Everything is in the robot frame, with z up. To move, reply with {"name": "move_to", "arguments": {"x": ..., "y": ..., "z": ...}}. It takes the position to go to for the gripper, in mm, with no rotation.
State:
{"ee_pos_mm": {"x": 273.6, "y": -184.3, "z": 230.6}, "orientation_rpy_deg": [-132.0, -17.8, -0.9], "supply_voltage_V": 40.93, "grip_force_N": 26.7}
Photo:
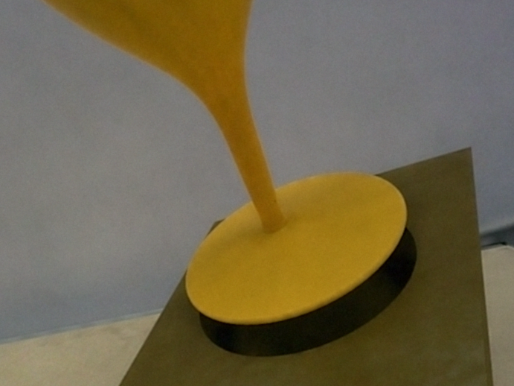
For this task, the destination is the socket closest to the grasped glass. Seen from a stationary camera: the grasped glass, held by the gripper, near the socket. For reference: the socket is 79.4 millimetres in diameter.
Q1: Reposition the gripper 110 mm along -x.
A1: {"name": "move_to", "arguments": {"x": 163.6, "y": -184.3, "z": 230.6}}
